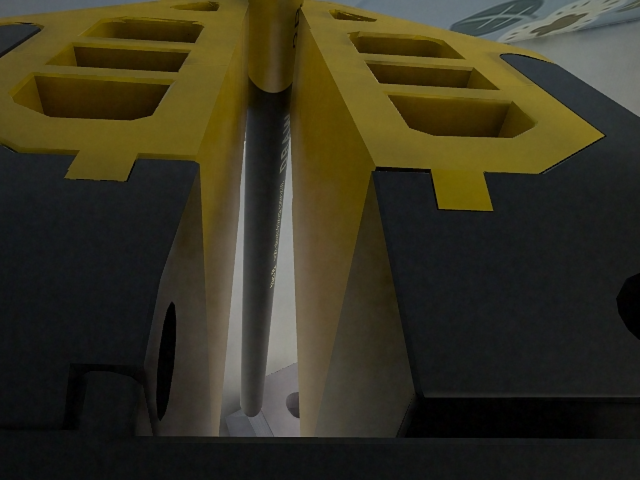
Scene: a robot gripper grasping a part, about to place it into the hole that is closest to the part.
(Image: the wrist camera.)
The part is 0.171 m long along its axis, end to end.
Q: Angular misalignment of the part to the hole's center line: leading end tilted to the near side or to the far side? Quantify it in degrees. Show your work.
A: Leading end at (251, 405)
50 mm back along its center line: (255, 344)
If it were straight, that would be at (253, 345)
The difference has a component of 0.4 px to the far side
At about 3.52 px/mm, that's 0.4 / 3.52 = 0.1 mm
Its back end leans asin(0.1 / 50) = 0° that way
So: 0 deg
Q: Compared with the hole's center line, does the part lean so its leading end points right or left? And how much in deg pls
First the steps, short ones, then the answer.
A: Leading end at (251, 405)
50 mm back along its center line: (255, 344)
If it were straight, that would be at (253, 345)
The difference has a component of 1.4 px right
At about 3.78 px/mm, that's 1.4 / 3.78 = 0.4 mm
Its back end leans asin(0.4 / 50) = 0° that way
So: 0 deg
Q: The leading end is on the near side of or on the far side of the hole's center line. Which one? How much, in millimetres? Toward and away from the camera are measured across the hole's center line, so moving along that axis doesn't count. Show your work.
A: Leading end at (251, 405), hole at (299, 404)
Gap along the axis ≈ 8.2 mm
Pushed straight in, it lands at (251, 413)
Its miss has a component of 15.4 px to the near side
Scale that way ≈ 2.89 px/mm
Offset = 15.4 / 2.89 = 5.3 mm
So: near side, 5.3 mm
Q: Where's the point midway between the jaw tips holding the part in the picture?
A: (272, 37)
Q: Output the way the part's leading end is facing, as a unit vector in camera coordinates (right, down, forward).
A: [-0.10, 0.53, 0.84]
